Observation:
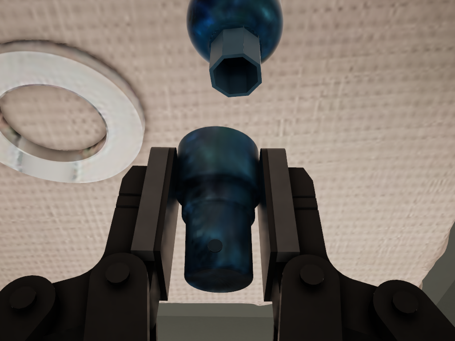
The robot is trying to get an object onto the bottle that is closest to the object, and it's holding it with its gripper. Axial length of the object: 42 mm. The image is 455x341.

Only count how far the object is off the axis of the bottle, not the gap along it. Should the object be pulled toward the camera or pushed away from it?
pulled
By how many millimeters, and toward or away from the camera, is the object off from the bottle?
3 mm away from the camera.
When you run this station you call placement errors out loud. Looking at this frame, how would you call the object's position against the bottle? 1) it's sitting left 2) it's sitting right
1
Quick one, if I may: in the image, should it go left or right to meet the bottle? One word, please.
right
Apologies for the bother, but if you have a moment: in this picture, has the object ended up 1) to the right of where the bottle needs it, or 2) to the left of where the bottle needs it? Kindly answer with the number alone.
2
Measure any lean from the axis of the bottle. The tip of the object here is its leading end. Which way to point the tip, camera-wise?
Away from the camera.
